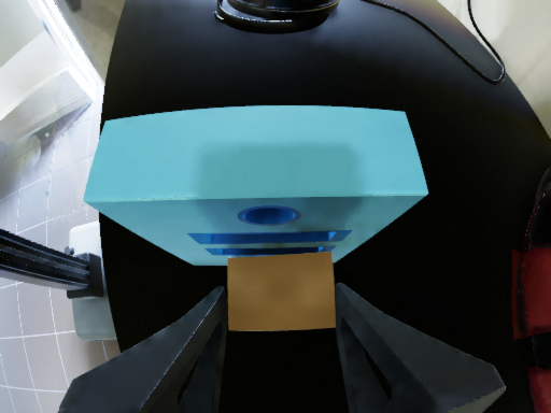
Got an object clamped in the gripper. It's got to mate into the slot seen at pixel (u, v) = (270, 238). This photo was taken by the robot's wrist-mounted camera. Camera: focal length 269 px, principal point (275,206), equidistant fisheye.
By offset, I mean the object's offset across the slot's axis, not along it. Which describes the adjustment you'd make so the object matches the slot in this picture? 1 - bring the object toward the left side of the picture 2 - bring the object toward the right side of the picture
1
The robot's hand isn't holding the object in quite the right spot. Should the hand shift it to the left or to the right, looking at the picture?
It should shift it to the left.
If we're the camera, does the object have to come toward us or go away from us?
toward us
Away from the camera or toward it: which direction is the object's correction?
Toward the camera.
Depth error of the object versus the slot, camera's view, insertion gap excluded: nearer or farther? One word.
farther
